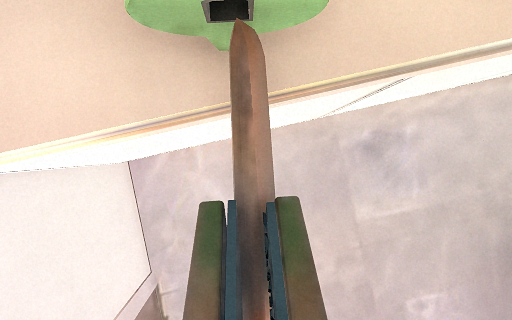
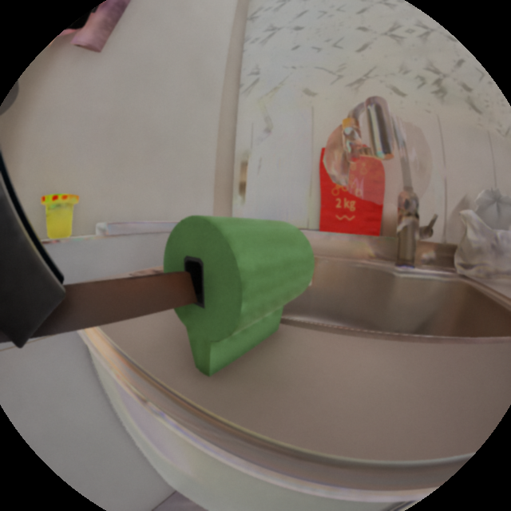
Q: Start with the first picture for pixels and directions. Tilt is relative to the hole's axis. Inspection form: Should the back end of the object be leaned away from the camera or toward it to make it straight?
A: The back end should be leaned 2° away from the camera.
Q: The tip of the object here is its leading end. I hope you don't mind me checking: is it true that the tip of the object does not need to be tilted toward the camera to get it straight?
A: No
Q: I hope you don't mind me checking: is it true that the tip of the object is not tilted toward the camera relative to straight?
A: Yes
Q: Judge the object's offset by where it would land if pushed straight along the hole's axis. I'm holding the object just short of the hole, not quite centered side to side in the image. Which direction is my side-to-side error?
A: Rightward.
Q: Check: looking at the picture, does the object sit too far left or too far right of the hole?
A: Too far right
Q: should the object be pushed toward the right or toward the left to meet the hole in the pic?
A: toward the left
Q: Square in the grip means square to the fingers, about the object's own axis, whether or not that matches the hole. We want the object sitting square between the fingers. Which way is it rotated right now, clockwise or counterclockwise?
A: Right now it's rotated counterclockwise, by 23°.
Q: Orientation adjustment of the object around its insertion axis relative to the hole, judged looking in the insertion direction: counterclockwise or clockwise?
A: clockwise
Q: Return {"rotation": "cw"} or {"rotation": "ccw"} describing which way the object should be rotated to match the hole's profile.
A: {"rotation": "cw"}
